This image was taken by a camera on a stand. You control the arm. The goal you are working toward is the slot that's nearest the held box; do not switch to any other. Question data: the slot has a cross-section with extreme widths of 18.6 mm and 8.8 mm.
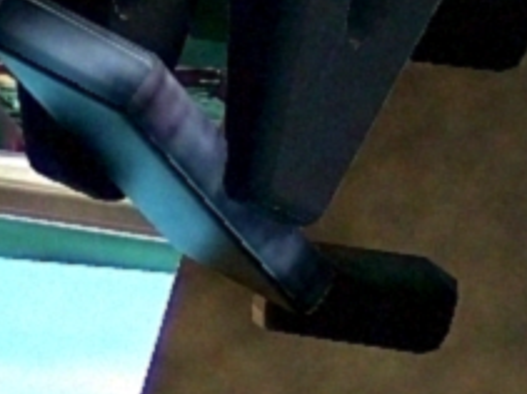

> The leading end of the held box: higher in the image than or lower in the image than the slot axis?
higher
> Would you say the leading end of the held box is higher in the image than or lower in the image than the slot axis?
higher
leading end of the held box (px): (256, 261)
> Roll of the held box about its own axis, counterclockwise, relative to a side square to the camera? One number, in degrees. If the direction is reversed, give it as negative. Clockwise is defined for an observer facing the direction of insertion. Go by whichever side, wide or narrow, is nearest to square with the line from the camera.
18
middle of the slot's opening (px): (355, 295)
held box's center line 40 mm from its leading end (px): (91, 74)
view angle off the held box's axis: 29 degrees
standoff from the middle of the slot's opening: 0.4 cm
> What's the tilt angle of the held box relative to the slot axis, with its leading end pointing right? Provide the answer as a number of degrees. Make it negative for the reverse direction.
-1
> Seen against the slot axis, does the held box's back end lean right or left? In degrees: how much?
right, 1 degree
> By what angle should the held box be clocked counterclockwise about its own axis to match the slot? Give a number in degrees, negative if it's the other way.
18
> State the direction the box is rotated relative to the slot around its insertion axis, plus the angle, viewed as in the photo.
clockwise, 18°
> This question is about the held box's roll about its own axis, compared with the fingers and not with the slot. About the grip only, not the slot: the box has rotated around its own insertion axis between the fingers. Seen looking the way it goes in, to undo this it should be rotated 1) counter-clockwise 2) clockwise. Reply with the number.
1
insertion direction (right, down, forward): [0.38, 0.33, 0.86]
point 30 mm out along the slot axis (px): (238, 158)
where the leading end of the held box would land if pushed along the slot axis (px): (272, 278)
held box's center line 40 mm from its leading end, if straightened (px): (84, 69)
